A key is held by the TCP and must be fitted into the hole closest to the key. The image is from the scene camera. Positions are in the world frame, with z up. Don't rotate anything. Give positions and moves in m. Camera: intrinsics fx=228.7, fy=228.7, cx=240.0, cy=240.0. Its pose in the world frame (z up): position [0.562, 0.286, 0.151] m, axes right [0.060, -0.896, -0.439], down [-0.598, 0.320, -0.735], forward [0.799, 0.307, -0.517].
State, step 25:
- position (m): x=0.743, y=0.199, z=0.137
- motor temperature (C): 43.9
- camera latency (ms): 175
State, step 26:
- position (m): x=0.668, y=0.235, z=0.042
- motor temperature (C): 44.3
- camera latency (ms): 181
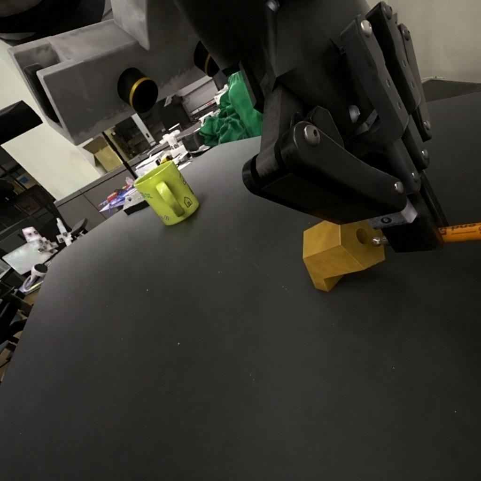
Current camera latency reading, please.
181 ms

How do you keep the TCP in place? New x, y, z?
x=0.668, y=0.235, z=0.042

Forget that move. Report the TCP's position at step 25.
x=0.743, y=0.199, z=0.137

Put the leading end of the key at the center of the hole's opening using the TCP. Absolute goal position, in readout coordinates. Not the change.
x=0.671, y=0.239, z=0.046
